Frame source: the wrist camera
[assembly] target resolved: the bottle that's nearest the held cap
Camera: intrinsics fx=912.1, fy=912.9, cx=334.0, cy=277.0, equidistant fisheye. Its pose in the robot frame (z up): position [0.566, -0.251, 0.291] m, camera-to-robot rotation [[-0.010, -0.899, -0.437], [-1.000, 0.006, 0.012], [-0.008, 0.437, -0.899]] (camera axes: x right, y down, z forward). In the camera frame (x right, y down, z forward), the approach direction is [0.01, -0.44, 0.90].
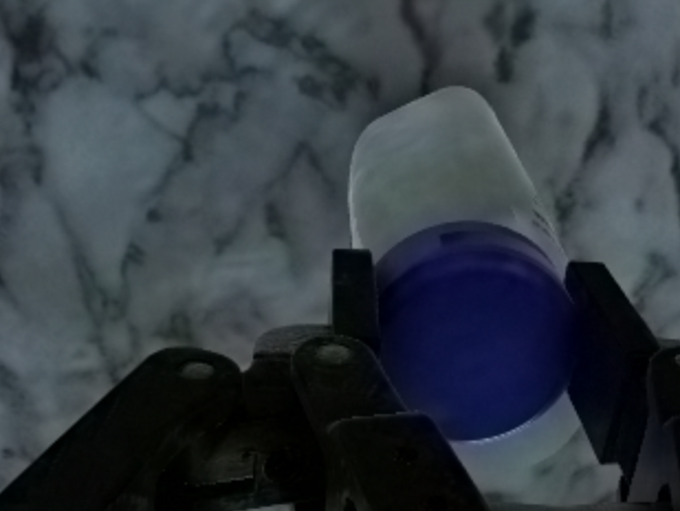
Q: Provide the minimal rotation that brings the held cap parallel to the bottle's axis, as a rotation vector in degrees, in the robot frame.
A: [-1, 0, 0]

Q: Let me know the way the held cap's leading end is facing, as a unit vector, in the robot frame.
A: [0.00, 0.01, -1.00]

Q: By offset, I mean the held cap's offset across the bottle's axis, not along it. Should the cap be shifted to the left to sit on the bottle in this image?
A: No

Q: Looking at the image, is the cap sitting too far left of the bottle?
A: Yes

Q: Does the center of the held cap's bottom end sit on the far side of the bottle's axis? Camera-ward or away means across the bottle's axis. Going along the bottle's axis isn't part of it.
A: no

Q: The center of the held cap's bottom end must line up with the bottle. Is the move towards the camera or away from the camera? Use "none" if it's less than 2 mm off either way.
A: away

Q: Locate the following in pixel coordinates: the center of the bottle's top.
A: (502, 405)

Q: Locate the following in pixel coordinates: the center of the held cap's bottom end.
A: (460, 314)

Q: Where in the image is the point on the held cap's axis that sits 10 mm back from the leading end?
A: (467, 340)

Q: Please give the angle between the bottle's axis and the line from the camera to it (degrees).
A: 35

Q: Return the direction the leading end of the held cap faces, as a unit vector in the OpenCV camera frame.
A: [0.00, -0.44, 0.90]

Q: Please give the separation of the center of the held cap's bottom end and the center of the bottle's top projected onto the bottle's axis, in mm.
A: 2.8

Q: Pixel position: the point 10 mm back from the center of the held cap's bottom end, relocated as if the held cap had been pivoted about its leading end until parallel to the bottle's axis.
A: (467, 340)

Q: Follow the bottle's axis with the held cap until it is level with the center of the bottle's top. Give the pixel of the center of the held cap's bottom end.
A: (459, 307)

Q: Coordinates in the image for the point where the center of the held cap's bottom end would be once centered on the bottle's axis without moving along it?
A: (504, 413)
